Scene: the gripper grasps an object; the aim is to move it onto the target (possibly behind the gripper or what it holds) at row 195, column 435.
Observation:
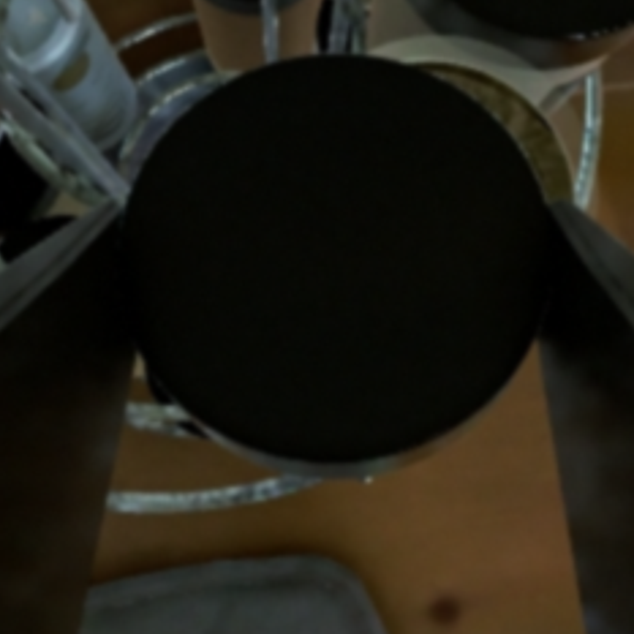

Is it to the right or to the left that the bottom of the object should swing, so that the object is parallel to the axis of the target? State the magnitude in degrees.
left, 4 degrees
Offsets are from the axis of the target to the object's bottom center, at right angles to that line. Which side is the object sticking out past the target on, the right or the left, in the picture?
left
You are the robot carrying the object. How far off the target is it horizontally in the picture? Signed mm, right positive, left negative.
-14 mm
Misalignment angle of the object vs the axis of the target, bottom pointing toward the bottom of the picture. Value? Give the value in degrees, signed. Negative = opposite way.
+13
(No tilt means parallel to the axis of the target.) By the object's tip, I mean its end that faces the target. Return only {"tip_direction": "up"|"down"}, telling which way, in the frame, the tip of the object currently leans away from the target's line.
{"tip_direction": "down"}
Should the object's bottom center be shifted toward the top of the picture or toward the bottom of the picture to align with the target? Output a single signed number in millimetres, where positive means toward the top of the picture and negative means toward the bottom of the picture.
+13
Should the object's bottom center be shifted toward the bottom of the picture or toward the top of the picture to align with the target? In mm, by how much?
up, 13 mm
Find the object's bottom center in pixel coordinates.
(338, 276)
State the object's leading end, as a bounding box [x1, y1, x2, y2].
[143, 106, 534, 480]
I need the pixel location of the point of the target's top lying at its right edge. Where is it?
(575, 198)
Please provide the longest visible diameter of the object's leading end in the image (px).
394 px
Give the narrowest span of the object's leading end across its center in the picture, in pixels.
371 px
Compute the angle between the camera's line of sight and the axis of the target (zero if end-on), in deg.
15 degrees
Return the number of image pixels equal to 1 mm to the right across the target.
7.2
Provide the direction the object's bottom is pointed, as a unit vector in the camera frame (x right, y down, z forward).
[0.00, 0.41, 0.91]
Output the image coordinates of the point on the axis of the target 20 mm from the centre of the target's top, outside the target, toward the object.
(463, 161)
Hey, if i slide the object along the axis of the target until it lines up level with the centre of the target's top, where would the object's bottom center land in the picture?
(332, 288)
